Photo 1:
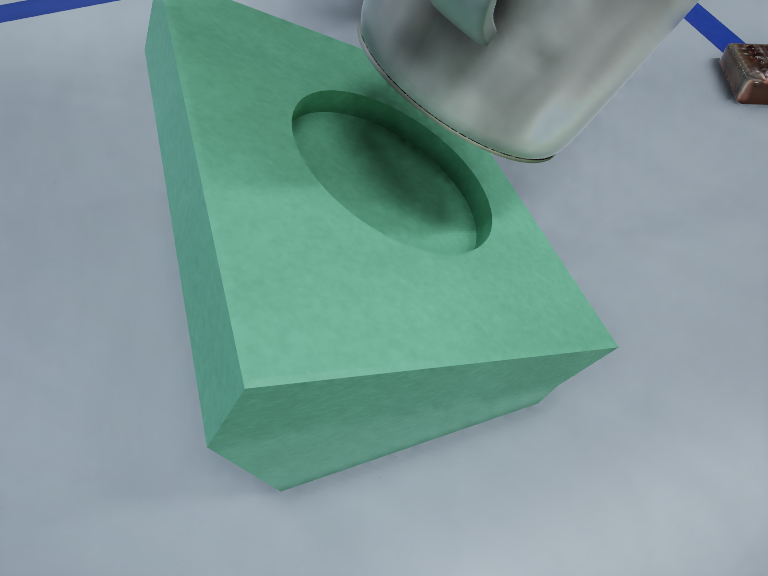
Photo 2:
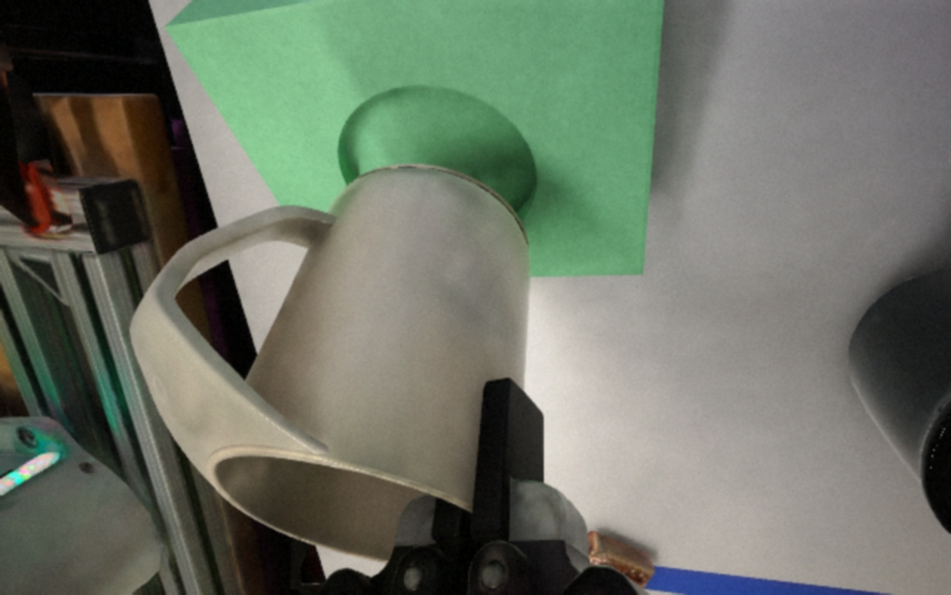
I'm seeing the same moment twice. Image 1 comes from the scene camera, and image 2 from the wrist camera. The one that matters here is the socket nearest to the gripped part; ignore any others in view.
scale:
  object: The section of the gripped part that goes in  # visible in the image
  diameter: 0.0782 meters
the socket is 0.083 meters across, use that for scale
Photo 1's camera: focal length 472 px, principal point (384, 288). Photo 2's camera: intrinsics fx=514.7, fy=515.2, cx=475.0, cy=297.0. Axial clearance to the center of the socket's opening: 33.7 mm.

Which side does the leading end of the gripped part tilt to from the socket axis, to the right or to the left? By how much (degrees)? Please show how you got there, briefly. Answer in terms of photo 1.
Leading end at (462, 85)
20 mm back along its center line: (499, 26)
If it were straight, that would be at (501, 27)
The difference has a component of 2.6 px to the left
At about 3.37 px/mm, that's 2.6 / 3.37 = 0.8 mm
Its tail end leans asin(0.8 / 20) = 2° that way, so its leading end points to the right
Answer: right, 2°
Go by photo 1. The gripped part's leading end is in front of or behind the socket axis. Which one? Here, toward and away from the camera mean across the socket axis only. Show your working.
Photo 1: leading end at (462, 85), socket at (400, 165)
Photo 2: leading end at (429, 245), socket at (436, 178)
Let g be the gap along the axis, d the offset away from photo 1's camera, and s the offset to the right in photo 1
s ≈ 2.2 mm
In photo 1 it looks 32.2 mm out along the axis: 0.89 g + 0.47 d = 32.2
In photo 2 it looks 4.4 mm across the axis (right is positive): 0.97 d - 0.26 s = 4.4
Solving: g = 33.5 mm, d = 5.1 mm
Answer: behind
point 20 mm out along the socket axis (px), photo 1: (430, 120)
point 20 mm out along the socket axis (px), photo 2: (427, 211)
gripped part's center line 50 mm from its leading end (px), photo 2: (401, 354)
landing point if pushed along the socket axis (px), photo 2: (445, 187)
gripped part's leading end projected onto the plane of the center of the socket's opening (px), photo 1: (409, 164)
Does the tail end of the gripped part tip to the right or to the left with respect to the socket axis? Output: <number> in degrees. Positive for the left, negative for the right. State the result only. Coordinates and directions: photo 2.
0
